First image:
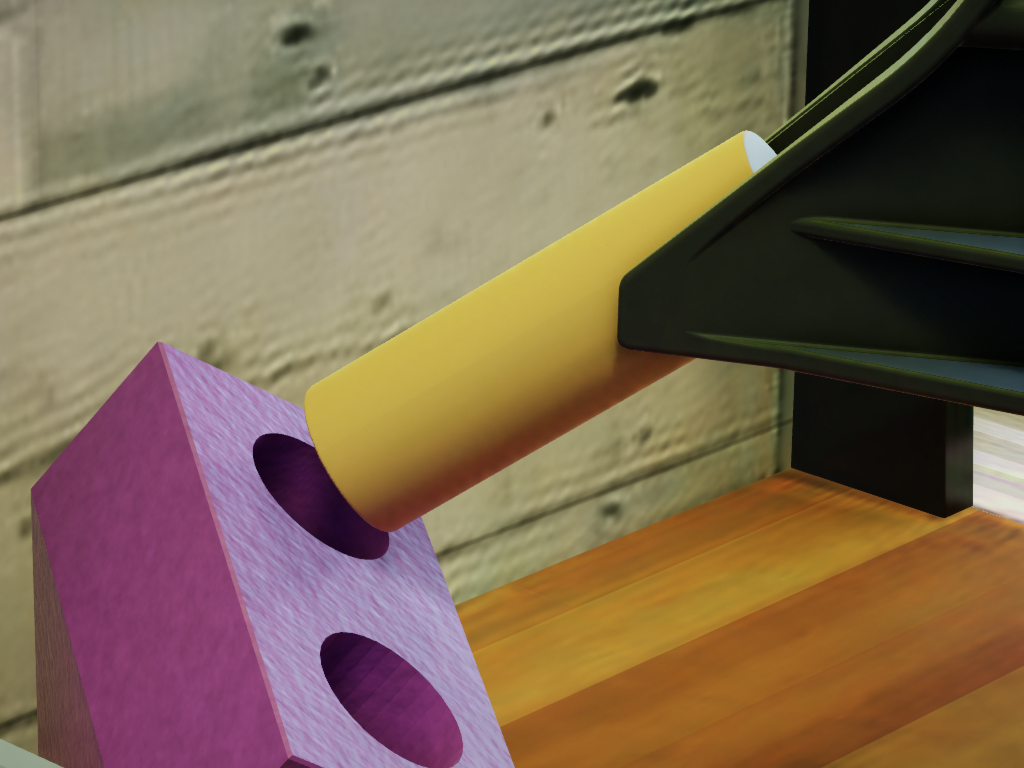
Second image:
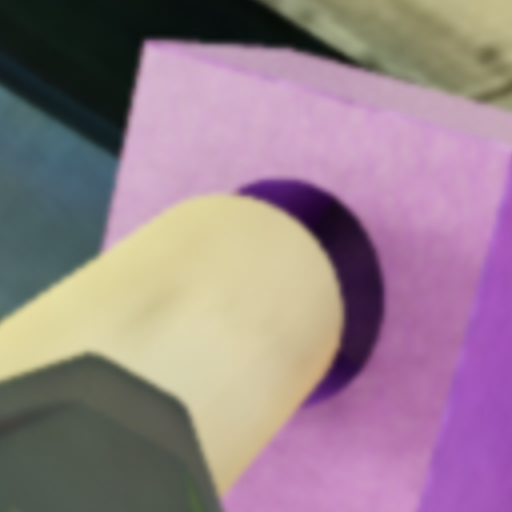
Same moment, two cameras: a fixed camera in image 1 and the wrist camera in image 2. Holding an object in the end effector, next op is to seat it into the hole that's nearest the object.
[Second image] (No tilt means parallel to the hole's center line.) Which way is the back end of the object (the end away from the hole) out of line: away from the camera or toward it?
Toward it

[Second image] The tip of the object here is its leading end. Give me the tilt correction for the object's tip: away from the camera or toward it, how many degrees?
Toward the camera, 11°

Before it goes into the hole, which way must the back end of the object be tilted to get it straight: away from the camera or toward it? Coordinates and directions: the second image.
The back end must be tilted 11° away from the camera.

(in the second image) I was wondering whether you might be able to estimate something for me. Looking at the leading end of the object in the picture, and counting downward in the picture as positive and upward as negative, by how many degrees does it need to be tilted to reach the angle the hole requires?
+13°

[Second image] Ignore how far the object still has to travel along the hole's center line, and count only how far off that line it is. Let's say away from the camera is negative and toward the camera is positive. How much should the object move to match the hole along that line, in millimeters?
+2 mm

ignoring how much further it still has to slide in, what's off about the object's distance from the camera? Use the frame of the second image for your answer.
it's too far

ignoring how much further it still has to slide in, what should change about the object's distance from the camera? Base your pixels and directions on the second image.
make it closer
